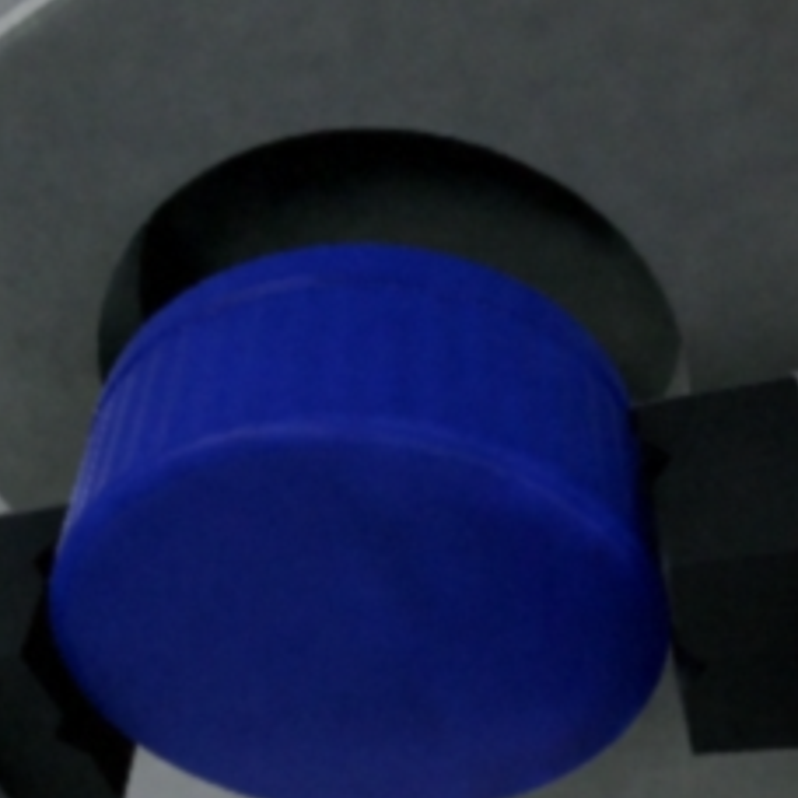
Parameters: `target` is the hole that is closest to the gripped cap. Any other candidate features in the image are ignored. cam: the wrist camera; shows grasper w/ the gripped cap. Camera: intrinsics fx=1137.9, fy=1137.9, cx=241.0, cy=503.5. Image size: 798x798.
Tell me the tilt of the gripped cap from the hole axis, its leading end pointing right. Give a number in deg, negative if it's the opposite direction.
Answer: -7
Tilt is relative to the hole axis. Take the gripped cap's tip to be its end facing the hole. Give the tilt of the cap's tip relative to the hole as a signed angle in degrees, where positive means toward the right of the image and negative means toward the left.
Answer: -7°
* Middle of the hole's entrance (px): (375, 409)
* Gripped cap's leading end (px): (359, 475)
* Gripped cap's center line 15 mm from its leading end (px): (347, 627)
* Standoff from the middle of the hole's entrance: 5 mm
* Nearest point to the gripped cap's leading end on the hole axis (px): (365, 447)
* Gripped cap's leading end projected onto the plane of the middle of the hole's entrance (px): (369, 437)
